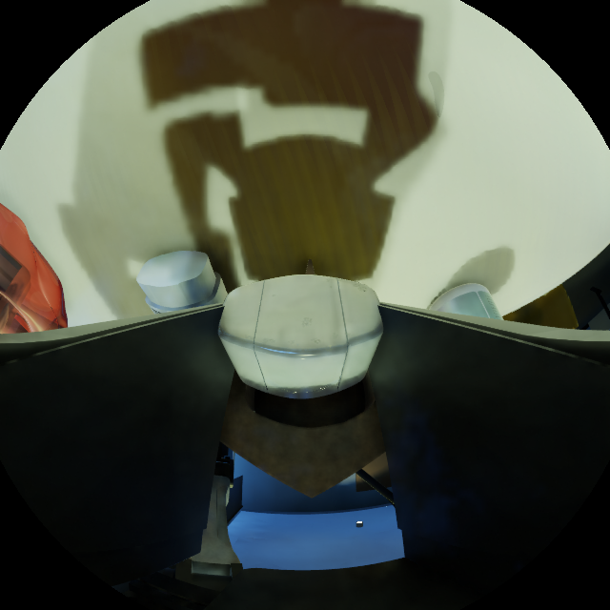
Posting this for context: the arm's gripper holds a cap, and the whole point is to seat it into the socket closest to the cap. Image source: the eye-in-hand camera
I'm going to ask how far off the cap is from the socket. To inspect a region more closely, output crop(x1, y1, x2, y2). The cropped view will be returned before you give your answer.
crop(220, 230, 460, 470)
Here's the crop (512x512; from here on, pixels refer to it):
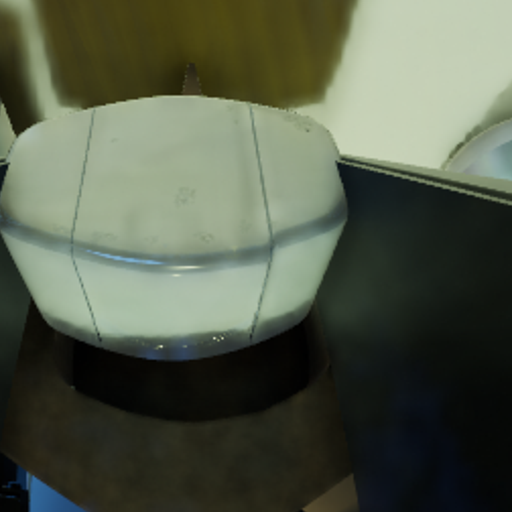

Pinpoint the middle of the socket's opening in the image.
(193, 328)

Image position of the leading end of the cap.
(174, 275)

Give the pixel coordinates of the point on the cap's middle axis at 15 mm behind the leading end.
(172, 220)

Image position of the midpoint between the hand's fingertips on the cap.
(165, 175)

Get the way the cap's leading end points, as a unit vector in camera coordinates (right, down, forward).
[0.01, 0.70, 0.72]

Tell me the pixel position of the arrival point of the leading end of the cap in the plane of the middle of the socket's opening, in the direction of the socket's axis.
(175, 284)

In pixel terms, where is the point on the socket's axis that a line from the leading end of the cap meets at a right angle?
(193, 320)

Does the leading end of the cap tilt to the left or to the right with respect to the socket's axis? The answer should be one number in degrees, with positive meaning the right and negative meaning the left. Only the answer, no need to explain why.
1

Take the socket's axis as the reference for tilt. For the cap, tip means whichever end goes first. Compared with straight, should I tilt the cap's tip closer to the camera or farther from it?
Farther from the camera.

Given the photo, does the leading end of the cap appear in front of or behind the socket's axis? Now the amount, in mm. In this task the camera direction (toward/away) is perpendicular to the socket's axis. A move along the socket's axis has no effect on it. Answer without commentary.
8 mm behind

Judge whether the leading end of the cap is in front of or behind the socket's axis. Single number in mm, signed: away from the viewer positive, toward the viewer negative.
8
